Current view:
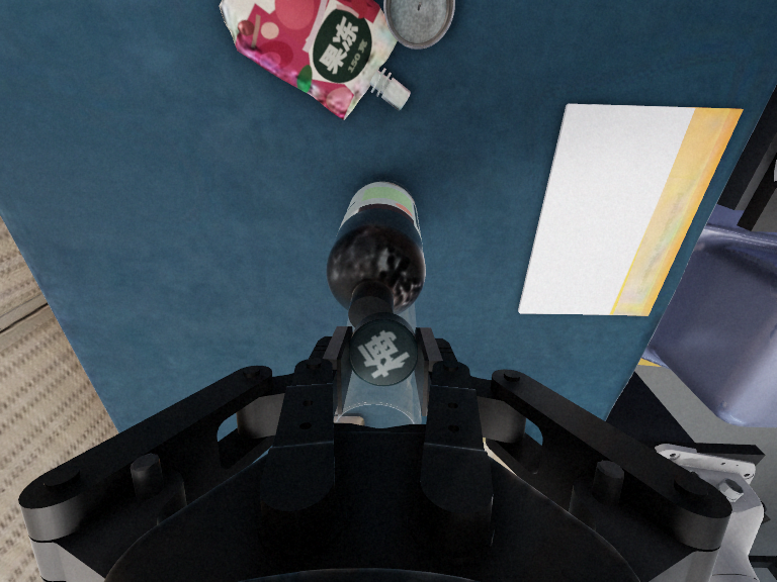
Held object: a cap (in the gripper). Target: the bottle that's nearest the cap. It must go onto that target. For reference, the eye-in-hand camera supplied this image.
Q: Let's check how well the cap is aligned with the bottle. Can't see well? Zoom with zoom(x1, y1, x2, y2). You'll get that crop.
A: zoom(310, 250, 460, 400)
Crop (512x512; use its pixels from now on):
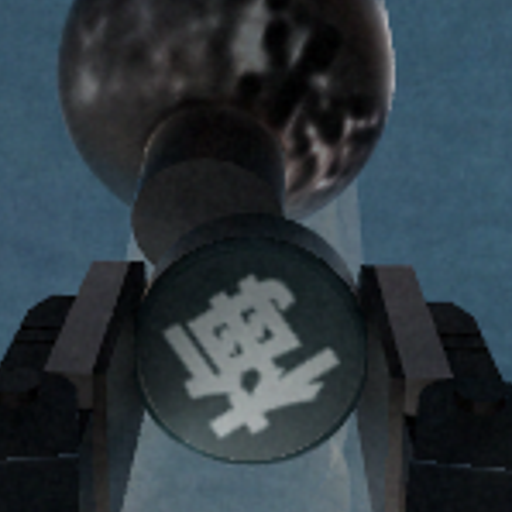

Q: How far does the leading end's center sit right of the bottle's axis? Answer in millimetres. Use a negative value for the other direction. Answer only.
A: 7.4

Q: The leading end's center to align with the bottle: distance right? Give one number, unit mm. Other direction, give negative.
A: -7.4

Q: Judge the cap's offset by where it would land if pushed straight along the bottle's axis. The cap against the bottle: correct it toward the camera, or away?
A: away

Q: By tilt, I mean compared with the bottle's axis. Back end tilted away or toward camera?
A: toward

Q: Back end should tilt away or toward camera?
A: away
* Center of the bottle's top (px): [208, 224]
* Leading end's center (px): [251, 319]
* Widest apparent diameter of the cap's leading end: 221 px
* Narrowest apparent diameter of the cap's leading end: 211 px
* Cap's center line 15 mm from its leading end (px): [250, 357]
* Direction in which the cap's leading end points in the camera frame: [0.00, -0.16, 0.99]
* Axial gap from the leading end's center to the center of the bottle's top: 27.5 mm
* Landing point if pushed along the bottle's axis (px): [257, 207]
